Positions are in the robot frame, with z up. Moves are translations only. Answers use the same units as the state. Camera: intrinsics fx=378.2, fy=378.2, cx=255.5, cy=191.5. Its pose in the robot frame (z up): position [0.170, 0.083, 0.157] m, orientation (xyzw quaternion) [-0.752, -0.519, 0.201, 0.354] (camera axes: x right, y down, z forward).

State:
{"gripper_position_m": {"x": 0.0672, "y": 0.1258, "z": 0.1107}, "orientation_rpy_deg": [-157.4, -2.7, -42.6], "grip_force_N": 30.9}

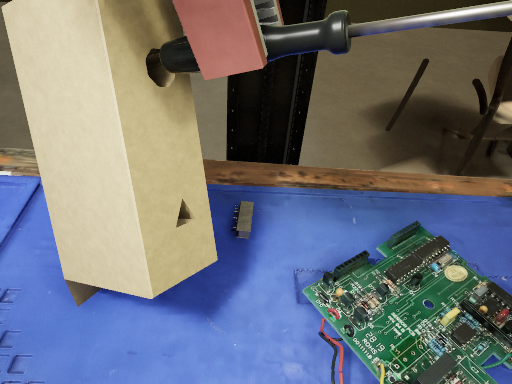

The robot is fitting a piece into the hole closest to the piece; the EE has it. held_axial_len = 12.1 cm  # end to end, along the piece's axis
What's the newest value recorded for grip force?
30.9 N

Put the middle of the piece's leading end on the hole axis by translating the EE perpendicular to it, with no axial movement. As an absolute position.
{"x": 0.0683, "y": 0.1262, "z": 0.1085}
